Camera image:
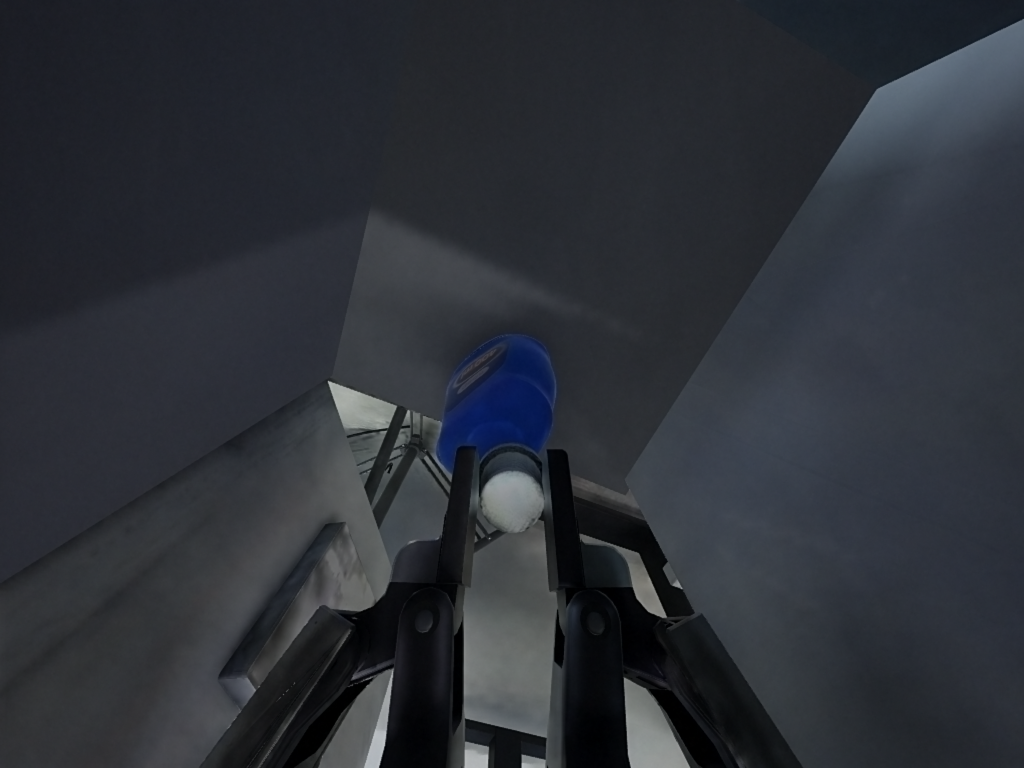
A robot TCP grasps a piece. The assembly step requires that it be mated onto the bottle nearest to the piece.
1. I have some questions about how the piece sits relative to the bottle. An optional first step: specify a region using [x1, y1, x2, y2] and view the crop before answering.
[440, 400, 580, 540]
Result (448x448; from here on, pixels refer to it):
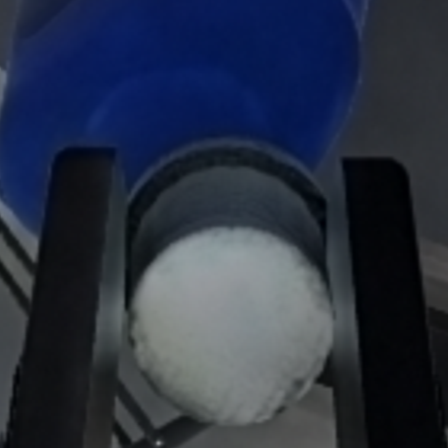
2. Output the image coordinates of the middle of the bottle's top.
[153, 196]
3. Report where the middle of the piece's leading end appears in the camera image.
[227, 239]
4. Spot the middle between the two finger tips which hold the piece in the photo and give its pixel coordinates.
[228, 192]
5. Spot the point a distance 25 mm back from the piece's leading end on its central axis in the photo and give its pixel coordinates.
[231, 328]
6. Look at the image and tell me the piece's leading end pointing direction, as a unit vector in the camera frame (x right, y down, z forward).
[-0.02, -0.04, 1.00]
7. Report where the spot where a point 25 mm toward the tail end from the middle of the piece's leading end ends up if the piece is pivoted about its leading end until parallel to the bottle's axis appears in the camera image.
[225, 403]
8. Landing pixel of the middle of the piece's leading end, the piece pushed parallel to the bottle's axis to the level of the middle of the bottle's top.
[227, 197]
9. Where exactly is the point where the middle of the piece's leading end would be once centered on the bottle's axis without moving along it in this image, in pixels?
[147, 238]
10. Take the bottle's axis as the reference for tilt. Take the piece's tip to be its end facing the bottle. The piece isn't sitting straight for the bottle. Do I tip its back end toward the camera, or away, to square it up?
Away
